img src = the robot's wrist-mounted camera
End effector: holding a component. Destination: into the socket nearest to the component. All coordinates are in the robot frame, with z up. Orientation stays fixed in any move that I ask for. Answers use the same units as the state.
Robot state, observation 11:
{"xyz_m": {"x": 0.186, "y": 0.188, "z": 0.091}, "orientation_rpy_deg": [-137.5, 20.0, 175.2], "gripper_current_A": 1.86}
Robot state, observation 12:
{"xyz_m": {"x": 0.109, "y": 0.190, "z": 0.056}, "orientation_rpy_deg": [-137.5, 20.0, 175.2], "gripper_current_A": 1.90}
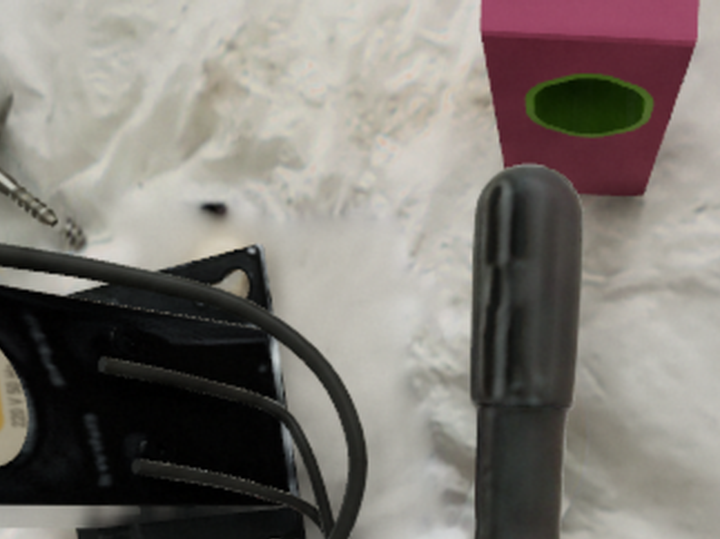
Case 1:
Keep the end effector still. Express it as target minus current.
{"x": 0.000, "y": 0.000, "z": 0.000}
